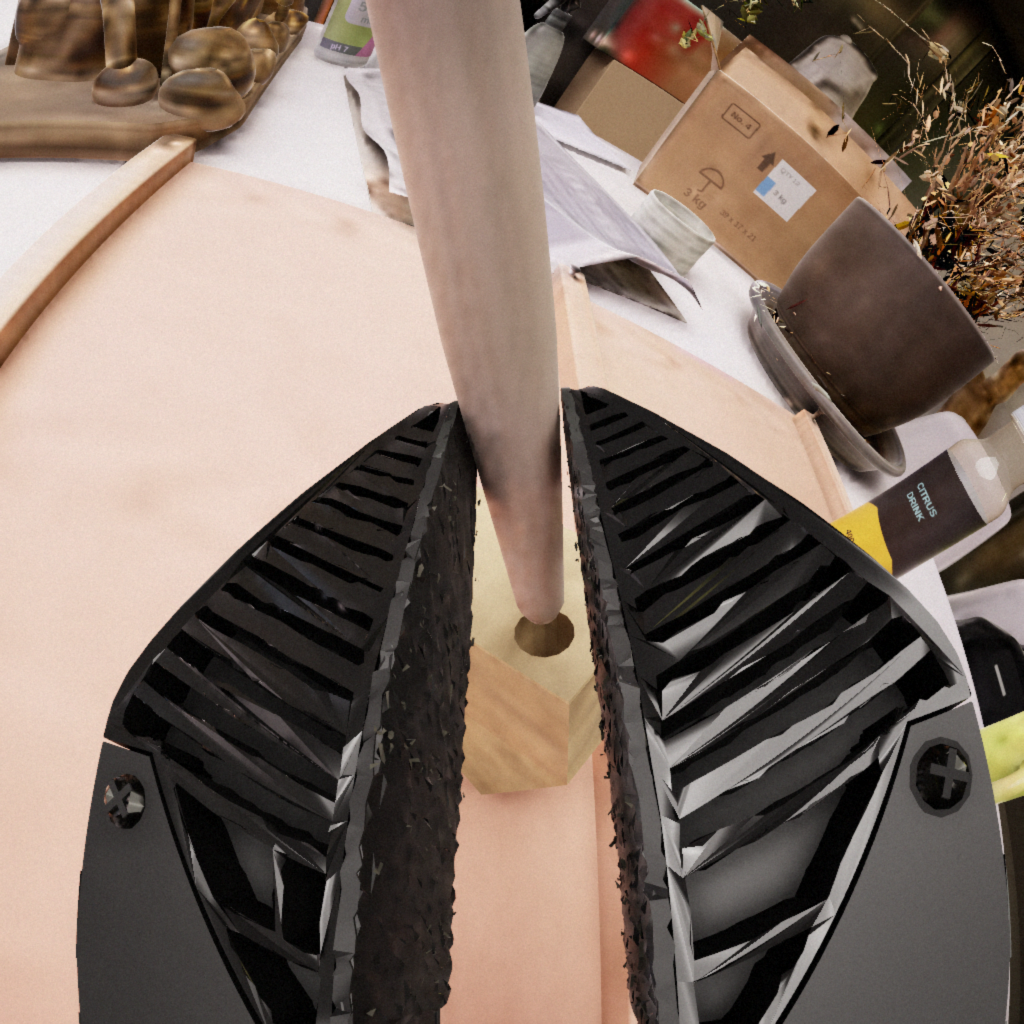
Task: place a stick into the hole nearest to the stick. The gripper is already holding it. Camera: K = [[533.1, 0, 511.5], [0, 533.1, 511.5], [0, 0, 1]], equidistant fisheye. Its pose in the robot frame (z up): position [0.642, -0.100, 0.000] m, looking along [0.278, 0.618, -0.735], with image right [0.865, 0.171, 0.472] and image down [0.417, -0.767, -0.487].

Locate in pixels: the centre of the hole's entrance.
(544, 632)
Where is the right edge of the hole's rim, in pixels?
(574, 630)
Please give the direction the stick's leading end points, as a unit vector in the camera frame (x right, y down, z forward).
[0.12, 0.65, 0.75]
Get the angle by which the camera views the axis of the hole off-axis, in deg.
37
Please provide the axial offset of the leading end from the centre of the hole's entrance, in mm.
6.8
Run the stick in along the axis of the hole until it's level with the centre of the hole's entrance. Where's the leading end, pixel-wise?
(543, 631)
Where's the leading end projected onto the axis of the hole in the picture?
(543, 611)
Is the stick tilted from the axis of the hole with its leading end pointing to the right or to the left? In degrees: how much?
3° right
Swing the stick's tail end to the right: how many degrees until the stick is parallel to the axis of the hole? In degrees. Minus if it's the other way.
+3
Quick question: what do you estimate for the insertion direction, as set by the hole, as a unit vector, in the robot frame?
[0.56, -0.17, -0.81]
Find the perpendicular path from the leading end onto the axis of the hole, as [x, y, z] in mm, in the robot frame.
[0.2, -0.1, 0.2]
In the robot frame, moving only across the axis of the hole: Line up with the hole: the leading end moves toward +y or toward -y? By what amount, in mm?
0.1 mm -y
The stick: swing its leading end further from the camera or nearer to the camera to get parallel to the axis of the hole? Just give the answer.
Nearer
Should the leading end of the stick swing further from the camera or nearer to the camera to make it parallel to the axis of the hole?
Nearer
